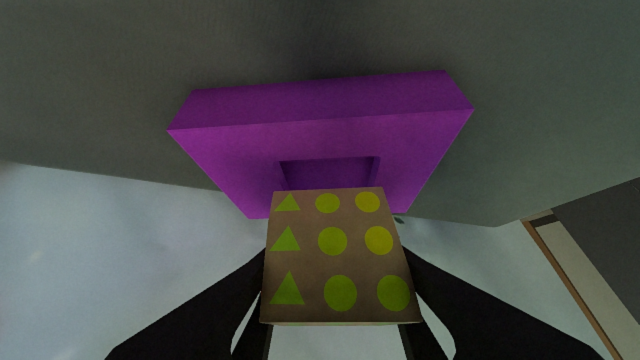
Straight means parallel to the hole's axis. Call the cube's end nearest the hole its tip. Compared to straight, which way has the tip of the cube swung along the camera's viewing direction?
Away from the camera
